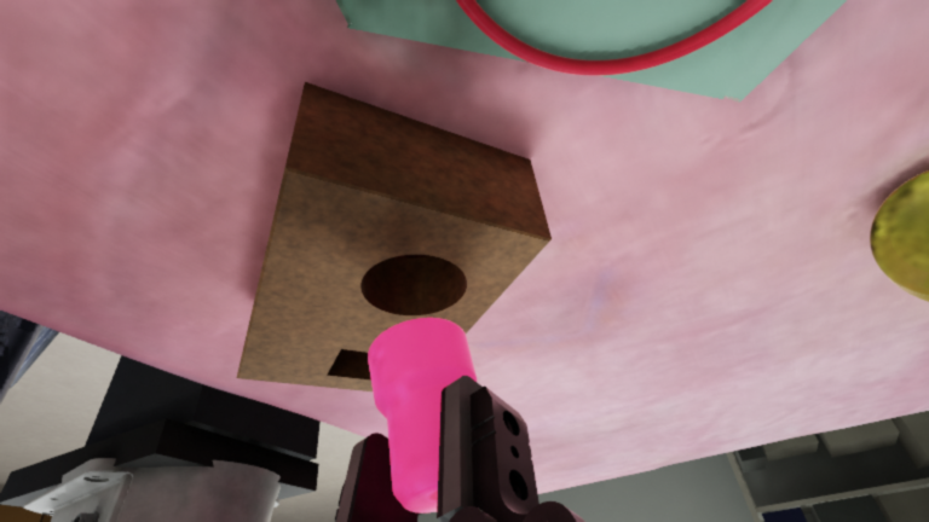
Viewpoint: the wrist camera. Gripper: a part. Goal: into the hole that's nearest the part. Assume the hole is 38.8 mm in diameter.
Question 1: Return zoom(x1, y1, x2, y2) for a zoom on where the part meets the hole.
zoom(260, 162, 620, 522)
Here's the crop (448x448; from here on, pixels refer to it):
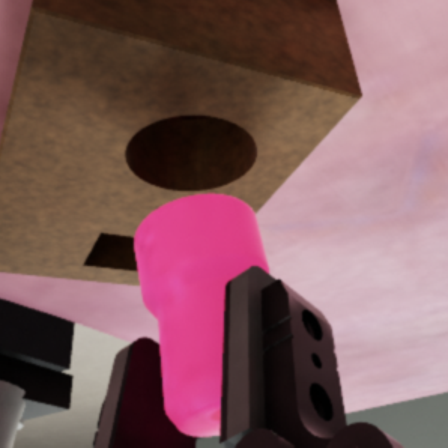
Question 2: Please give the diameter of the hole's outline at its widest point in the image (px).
132 px
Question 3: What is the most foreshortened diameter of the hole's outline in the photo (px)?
76 px
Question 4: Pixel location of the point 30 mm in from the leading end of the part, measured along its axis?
(217, 334)
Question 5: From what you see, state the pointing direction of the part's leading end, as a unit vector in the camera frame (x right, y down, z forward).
[-0.24, -0.72, 0.65]
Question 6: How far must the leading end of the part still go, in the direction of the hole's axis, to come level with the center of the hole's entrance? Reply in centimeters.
2.44 cm
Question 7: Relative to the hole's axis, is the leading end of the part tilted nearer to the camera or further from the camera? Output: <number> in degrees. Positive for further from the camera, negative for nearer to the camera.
+5
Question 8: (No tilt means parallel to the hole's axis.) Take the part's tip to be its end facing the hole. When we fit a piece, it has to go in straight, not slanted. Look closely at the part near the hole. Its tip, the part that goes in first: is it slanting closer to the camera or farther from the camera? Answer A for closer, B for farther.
B
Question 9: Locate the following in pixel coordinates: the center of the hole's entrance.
(192, 156)
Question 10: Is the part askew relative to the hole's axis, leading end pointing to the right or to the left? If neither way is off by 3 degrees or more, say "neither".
Left
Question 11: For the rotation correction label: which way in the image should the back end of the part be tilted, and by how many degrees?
Left, 8°
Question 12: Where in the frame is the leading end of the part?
(195, 227)
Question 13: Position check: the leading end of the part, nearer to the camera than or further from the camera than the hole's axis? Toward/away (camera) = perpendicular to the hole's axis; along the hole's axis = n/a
Nearer
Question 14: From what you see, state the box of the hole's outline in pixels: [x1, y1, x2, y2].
[125, 115, 257, 191]
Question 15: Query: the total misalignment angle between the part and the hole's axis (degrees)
10 degrees
